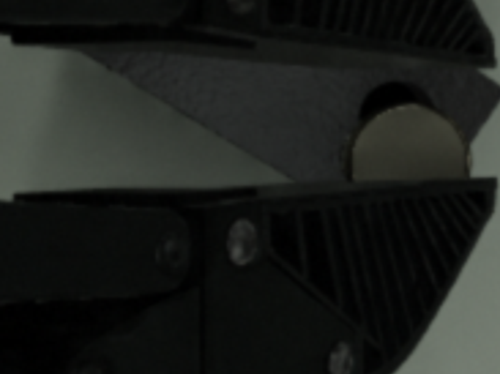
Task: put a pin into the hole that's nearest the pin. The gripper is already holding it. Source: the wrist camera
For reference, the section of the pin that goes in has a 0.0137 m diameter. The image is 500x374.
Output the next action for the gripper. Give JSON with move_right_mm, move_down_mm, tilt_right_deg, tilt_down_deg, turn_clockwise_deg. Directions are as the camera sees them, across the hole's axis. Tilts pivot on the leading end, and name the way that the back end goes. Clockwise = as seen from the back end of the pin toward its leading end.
{"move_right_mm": 4.3, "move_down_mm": -7.9, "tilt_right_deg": -1, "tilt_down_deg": 3, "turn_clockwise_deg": 0}

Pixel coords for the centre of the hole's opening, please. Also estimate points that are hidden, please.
[398, 117]

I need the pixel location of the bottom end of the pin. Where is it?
[376, 158]

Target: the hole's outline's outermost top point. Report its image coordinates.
[397, 80]

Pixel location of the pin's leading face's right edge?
[413, 157]

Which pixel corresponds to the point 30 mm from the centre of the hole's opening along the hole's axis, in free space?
[410, 123]

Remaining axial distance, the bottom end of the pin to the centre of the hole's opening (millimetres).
Unclear when looking along the axis: about 0 to 7 mm. A side view would settle it.

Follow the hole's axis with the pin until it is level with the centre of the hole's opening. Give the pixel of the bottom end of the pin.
[375, 157]

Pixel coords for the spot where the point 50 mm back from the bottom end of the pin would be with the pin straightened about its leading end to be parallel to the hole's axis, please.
[394, 179]
